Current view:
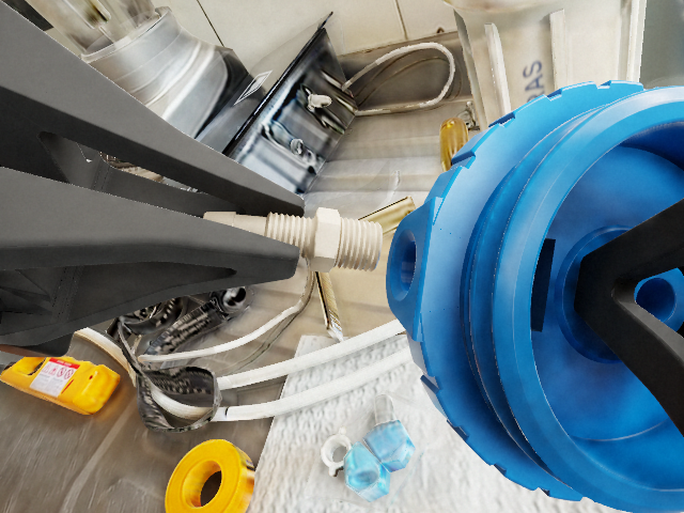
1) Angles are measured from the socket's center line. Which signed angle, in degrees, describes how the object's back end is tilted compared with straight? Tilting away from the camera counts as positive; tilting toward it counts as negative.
+2.7°
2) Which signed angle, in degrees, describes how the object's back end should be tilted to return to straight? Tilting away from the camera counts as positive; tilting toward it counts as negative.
-2.7°
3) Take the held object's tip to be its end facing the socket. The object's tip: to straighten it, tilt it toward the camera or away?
Away, by 2.7°.
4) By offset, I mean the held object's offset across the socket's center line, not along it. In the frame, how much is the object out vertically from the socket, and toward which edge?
3.7 mm, toward the top edge
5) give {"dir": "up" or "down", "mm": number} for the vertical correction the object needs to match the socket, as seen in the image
{"dir": "down", "mm": 3.7}
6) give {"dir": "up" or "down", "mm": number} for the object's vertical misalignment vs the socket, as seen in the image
{"dir": "up", "mm": 3.7}
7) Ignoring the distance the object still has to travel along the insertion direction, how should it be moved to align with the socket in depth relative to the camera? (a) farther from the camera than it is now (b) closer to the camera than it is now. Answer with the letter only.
b
